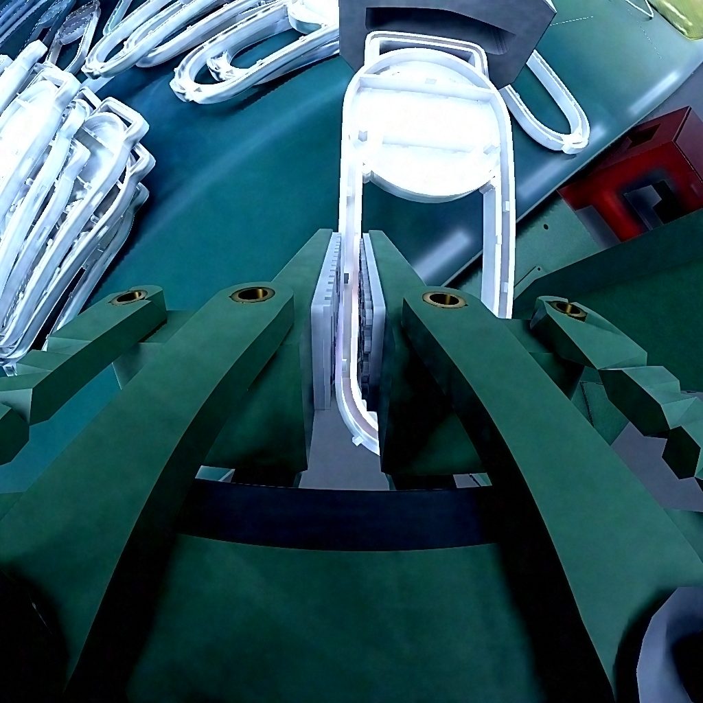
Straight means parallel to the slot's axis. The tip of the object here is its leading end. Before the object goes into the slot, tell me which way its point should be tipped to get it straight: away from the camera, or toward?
Away
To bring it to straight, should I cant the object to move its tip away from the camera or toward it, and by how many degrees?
Tip away from the camera, 12°
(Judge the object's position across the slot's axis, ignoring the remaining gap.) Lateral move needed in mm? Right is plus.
7.9 mm
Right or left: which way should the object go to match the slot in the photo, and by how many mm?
Right, 7.9 mm
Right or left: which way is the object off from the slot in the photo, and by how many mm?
Left, 7.9 mm
